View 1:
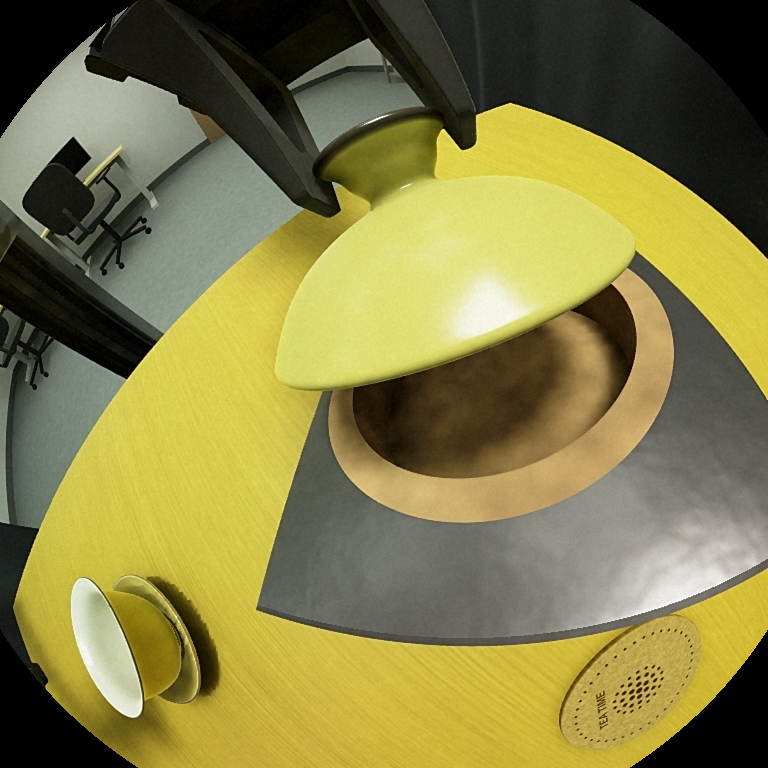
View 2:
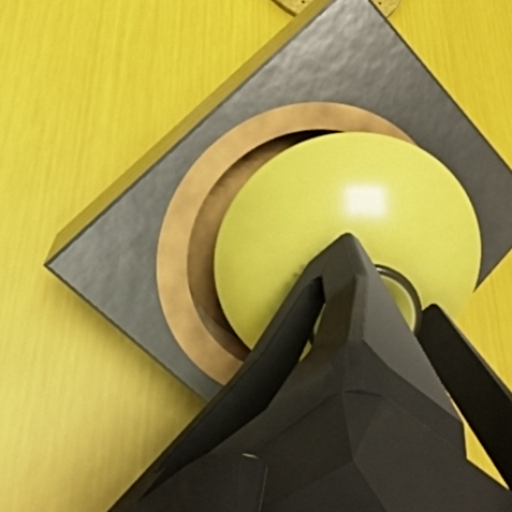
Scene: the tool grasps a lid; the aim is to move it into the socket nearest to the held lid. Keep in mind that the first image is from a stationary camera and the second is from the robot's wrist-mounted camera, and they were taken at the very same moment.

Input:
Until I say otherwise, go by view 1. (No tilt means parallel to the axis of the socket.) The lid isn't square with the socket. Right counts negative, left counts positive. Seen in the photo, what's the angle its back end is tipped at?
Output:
-4.2°
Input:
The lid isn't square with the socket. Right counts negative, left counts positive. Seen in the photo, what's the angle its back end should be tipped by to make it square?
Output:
4.2°
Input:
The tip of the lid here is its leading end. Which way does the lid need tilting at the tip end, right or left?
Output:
Right
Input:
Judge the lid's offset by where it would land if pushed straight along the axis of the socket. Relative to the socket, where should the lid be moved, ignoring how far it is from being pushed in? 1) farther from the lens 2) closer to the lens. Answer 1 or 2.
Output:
1
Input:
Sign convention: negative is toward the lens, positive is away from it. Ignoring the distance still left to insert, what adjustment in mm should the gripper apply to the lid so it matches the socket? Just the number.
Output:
5.6
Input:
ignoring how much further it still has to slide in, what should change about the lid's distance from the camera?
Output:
make it farther
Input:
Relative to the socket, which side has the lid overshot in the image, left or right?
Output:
Left
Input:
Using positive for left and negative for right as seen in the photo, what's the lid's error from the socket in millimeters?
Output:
+2.0 mm
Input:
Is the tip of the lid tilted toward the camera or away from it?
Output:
toward
